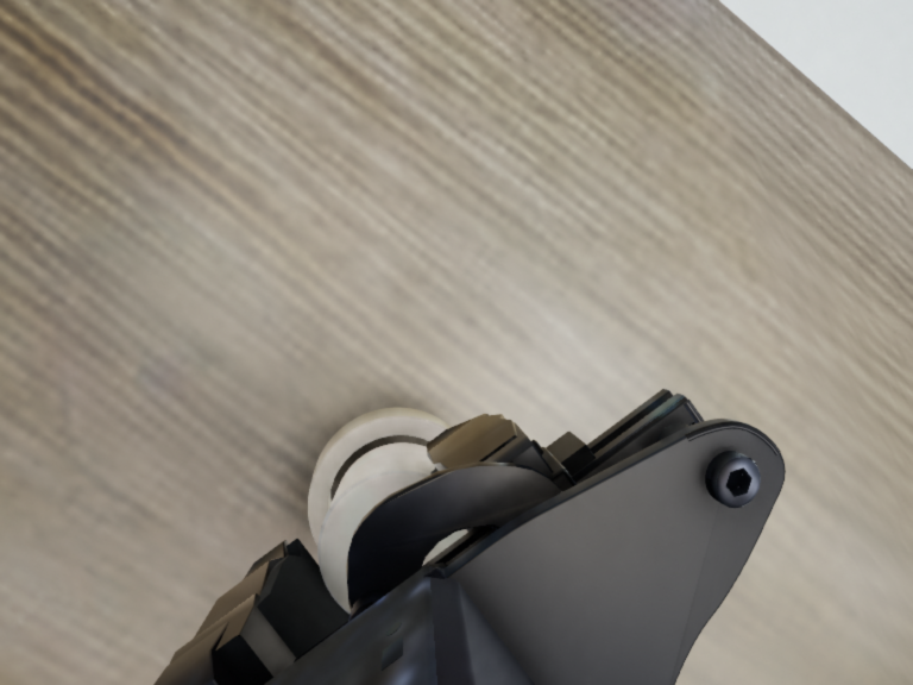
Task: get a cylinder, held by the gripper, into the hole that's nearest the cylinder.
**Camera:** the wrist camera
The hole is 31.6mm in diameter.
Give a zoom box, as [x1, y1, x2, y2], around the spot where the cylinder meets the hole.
[230, 370, 500, 640]
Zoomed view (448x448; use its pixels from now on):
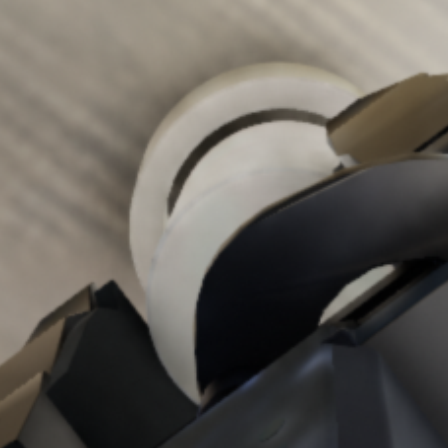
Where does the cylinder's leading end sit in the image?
(285, 232)
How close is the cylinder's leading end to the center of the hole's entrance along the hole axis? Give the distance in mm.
Hard to tell from nearly end-on: probably 0 to 18 mm. A look from the side would settle it.
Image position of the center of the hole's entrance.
(281, 225)
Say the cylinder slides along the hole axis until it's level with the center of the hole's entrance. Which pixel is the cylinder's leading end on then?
(281, 212)
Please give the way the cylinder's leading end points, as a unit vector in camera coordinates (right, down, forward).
[-0.05, -0.04, 1.00]
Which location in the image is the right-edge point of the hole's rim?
(397, 221)
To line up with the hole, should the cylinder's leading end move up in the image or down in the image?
down
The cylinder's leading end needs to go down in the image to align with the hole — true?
yes
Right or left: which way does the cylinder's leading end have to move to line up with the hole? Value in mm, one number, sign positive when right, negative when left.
0.0
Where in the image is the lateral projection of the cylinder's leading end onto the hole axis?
(285, 245)
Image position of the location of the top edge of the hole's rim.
(280, 108)
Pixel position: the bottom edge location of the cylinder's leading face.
(286, 343)
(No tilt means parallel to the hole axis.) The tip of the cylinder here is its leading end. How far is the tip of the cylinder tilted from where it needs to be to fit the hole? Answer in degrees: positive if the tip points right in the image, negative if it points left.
+4.5°
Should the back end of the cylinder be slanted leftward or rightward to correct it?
It should be slanted rightward.
